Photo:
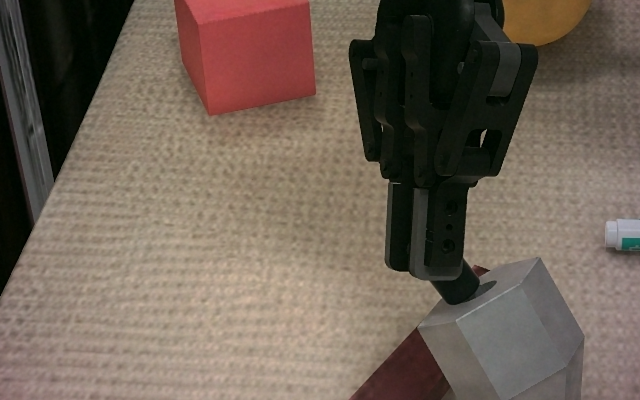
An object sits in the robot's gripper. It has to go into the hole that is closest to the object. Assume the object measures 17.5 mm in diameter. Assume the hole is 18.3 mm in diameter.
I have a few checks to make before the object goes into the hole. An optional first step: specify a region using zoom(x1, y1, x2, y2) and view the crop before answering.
zoom(420, 240, 520, 340)
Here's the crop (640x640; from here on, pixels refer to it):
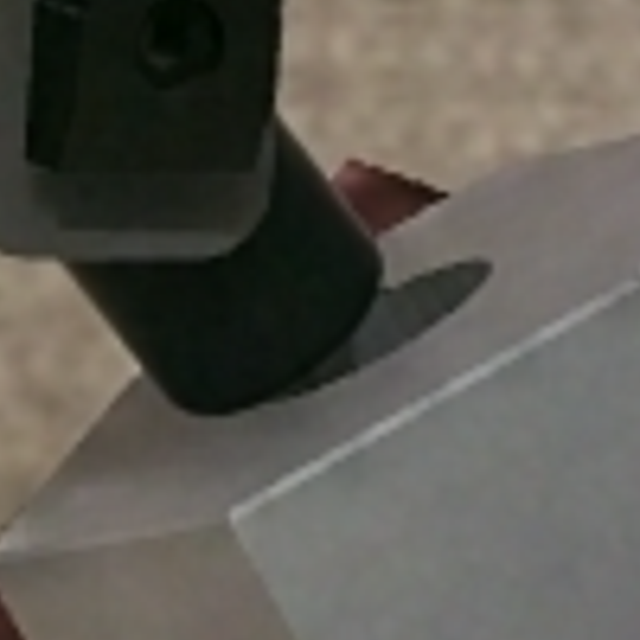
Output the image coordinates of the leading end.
(284, 337)
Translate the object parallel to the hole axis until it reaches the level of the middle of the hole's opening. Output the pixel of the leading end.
(302, 368)
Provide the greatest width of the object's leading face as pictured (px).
260
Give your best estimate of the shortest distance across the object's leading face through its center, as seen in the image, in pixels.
105
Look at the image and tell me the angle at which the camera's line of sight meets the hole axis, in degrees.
77.9
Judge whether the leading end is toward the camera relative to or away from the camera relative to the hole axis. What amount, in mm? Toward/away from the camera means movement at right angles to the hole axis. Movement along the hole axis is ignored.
0.3 mm away
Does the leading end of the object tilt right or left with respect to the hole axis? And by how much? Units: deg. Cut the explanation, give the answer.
7.2° right
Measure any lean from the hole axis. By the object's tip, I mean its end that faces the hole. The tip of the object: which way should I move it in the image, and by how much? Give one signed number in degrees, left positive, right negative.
7.2°
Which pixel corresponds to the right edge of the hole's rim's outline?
(491, 262)
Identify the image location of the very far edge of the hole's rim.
(356, 306)
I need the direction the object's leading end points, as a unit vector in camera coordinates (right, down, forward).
[0.59, 0.75, 0.30]
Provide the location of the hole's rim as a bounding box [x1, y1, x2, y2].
[250, 259, 491, 403]
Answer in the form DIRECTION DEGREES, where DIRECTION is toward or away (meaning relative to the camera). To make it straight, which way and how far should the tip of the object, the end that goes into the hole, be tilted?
toward 12.2
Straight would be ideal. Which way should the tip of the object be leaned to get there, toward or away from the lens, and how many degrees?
Toward the lens, 12.2°
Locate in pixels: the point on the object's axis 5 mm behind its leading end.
(242, 283)
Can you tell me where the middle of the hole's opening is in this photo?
(370, 331)
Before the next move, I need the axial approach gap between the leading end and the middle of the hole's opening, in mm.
2.4
